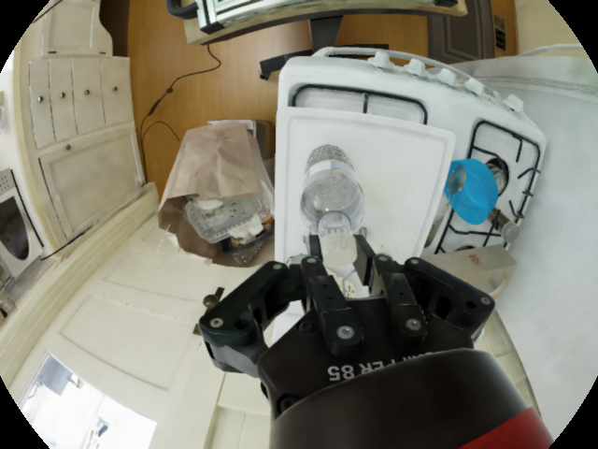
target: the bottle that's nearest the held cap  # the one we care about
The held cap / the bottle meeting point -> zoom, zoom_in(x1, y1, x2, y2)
zoom_in(290, 180, 390, 280)
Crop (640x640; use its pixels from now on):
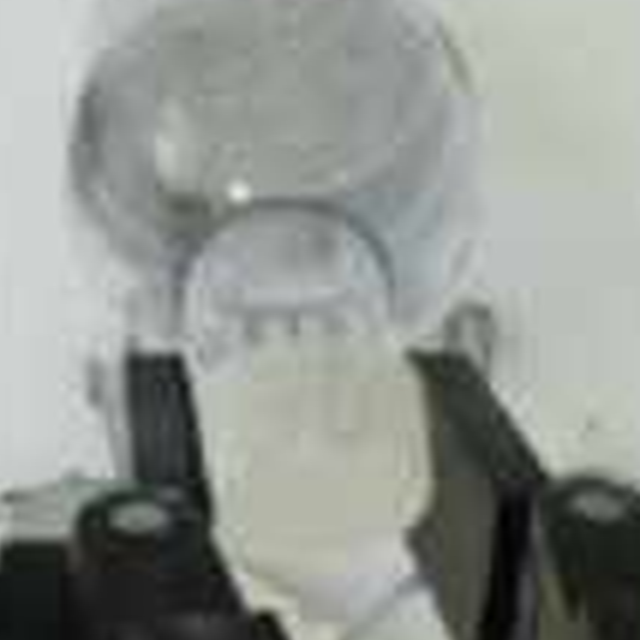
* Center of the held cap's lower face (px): (299, 408)
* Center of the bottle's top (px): (289, 346)
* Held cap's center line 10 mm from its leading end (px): (308, 486)
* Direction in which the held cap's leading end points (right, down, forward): [-0.01, -0.80, 0.60]
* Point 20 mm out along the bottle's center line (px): (297, 447)
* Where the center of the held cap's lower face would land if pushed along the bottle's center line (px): (294, 347)
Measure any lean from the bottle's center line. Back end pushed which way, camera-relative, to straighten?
Toward the camera.
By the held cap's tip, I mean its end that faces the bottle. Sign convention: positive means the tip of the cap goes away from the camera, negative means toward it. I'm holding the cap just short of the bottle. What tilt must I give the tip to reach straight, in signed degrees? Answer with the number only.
23
